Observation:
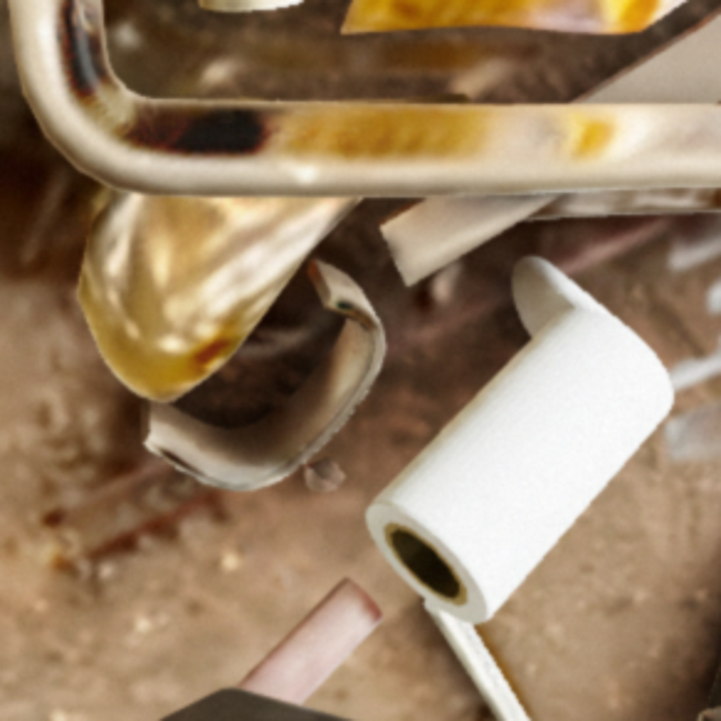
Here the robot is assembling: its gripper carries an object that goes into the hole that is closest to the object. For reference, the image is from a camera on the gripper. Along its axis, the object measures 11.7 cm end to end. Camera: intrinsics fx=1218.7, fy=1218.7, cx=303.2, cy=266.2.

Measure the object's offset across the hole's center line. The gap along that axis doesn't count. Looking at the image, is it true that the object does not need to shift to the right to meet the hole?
No

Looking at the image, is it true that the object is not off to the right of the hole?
Yes

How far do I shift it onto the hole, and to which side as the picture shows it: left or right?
3 mm to the right
